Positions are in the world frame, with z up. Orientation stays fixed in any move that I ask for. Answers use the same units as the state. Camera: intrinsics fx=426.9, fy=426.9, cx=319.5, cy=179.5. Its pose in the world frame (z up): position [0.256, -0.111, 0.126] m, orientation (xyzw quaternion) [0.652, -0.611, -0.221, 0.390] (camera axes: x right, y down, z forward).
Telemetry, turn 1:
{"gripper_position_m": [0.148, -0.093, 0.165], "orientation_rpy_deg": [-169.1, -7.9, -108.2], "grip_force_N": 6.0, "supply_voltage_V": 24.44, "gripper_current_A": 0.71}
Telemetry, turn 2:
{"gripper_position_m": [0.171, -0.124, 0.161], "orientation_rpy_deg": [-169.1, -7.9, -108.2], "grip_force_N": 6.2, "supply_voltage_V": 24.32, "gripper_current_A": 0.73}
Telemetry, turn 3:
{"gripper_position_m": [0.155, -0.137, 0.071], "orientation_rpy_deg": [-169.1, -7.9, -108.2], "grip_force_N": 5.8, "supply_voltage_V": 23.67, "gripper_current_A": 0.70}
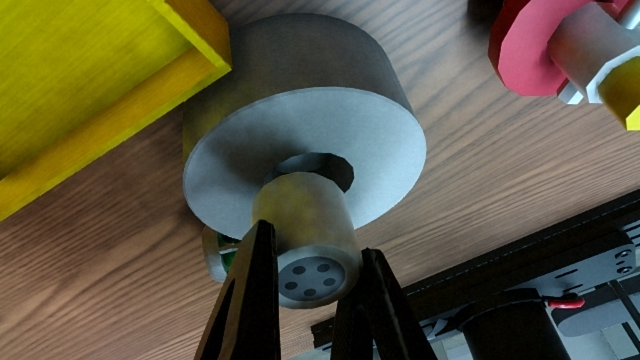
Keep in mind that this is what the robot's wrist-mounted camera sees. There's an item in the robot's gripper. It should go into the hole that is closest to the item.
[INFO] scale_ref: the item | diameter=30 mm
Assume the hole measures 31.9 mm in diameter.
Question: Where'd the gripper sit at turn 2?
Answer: [0.171, -0.124, 0.161]

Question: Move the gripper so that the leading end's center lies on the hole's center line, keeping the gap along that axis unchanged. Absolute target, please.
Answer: [0.152, -0.143, 0.071]

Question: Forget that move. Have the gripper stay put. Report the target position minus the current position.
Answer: [0.000, 0.000, 0.000]

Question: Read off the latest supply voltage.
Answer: 23.67 V
